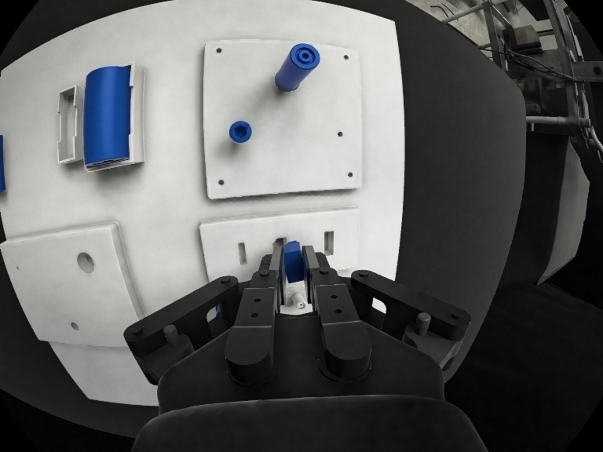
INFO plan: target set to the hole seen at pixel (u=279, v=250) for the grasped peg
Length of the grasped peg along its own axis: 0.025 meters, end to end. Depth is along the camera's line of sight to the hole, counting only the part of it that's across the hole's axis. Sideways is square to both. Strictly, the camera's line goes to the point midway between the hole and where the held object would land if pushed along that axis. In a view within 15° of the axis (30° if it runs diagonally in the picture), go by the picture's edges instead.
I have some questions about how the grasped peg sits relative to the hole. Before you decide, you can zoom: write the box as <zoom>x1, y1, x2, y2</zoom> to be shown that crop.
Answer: <zoom>250, 200, 350, 300</zoom>
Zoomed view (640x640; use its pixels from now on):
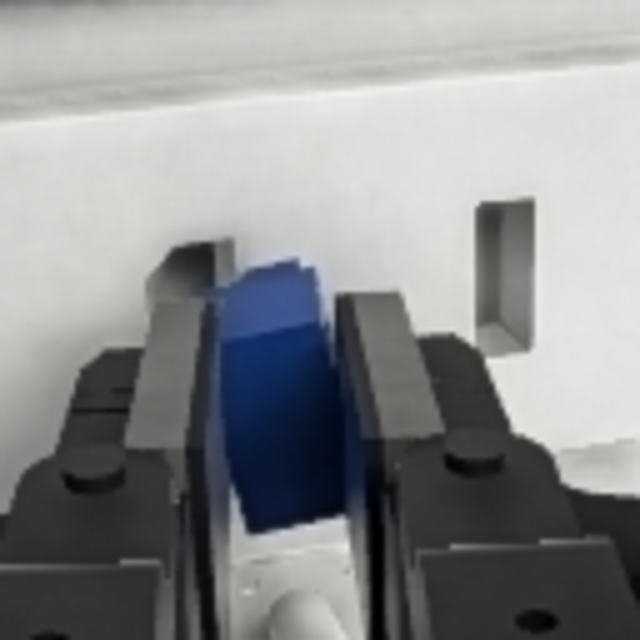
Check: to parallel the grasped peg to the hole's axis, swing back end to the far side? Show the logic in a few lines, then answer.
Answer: Leading end at (279, 333)
20 mm back along its center line: (282, 408)
If it were straight, that would be at (328, 405)
The difference has a component of 19.6 px to the near side
At about 8.75 px/mm, that's 19.6 / 8.75 = 2.2 mm
Its back end leans asin(2.2 / 20) = 6° that way, so its leading end points to the far side
Answer: yes
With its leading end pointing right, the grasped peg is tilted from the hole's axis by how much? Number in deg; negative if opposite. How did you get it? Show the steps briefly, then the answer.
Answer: Leading end at (279, 333)
20 mm back along its center line: (282, 408)
If it were straight, that would be at (328, 405)
The difference has a component of 40.6 px left
At about 9.97 px/mm, that's 40.6 / 9.97 = 4.1 mm
Its back end leans asin(4.1 / 20) = 12° that way, so its leading end points right
Answer: +12
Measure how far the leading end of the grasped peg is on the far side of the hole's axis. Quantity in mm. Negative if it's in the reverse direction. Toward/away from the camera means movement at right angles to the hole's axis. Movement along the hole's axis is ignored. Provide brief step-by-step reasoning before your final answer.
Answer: Leading end at (279, 333), hole at (192, 324)
Gap along the axis ≈ 1.5 mm
Pushed straight in, it lands at (276, 329)
Its miss has a component of 48.2 px to the far side
Scale that way ≈ 8.11 px/mm
Offset = 48.2 / 8.11 = 5.9 mm
Answer: +5.9
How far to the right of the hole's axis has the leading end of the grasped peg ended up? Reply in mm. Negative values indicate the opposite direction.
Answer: +7.7
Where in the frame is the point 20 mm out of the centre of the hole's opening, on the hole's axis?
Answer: (232, 396)
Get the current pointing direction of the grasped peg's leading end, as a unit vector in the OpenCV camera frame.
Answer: [-0.05, -0.27, 0.96]
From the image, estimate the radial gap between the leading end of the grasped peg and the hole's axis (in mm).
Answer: 9.7
